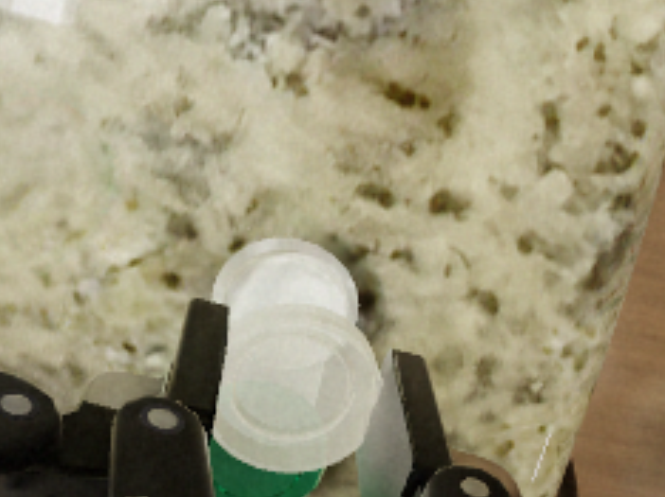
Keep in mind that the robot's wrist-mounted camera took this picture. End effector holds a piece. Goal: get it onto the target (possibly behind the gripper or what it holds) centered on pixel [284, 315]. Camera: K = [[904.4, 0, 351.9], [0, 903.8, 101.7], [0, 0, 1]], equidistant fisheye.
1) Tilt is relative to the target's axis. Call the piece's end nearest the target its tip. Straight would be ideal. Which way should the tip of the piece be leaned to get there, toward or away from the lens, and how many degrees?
Away from the lens, 10°
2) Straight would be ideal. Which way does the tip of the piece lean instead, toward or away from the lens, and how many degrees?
Toward the lens, 10°
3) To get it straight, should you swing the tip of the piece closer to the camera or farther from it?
farther
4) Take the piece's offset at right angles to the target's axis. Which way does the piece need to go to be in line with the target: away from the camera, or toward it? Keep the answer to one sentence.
It needs to go toward the camera.
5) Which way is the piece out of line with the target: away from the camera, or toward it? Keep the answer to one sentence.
It is out of line away from the camera.
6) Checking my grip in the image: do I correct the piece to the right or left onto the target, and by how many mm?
Left, 2 mm
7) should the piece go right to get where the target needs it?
no
